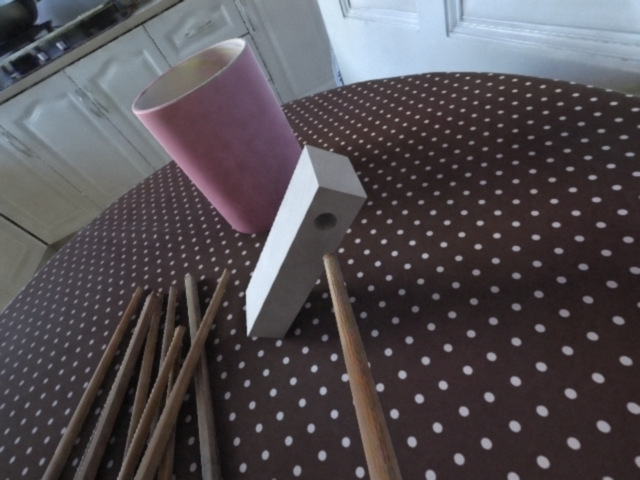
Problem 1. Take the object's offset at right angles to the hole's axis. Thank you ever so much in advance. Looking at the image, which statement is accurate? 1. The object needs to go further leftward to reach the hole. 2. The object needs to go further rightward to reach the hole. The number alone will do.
2
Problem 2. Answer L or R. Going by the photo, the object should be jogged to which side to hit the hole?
R
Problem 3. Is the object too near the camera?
No
